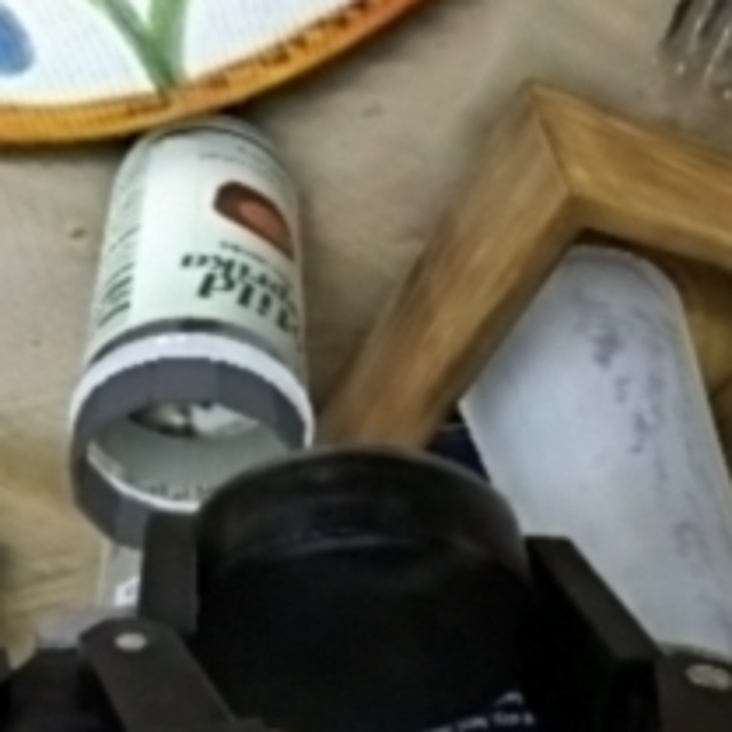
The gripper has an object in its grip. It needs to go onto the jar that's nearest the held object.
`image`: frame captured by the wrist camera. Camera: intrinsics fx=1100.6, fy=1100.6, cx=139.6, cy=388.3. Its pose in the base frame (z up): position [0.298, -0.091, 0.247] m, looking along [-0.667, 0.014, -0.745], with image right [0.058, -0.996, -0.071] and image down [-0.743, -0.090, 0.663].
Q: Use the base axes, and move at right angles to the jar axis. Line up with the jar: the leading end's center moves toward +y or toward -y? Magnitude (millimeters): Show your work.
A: Move to the right ≈ -26.7 mm, along [0.14, -0.99, 0.00]
Move further from the camera ≈ 18.1 mm, along [-0.99, -0.14, 0.00]
y: -26.7 × -0.99 + 18.1 × -0.14 = 23.9 mm
Answer: 23.9 mm +y
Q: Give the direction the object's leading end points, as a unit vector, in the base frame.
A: [0.00, 0.02, -1.00]
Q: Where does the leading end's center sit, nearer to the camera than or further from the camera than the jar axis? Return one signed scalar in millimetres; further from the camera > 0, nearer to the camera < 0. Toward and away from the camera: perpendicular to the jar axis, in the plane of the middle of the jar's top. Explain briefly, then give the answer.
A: Leading end at [347, 561], jar at [187, 485]
Gap along the axis ≈ 33.4 mm
Pushed straight on, it lands at [334, 413]
Its miss has a component of 70.9 px nearer to the camera
Scale that way ≈ 3.91 px/mm
Offset = 70.9 / 3.91 = 18.1 mm
Answer: -18.1
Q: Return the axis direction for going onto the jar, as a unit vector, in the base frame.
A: [0.00, 0.00, -1.00]
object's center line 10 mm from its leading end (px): [353, 615]
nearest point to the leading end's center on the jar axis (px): [179, 631]
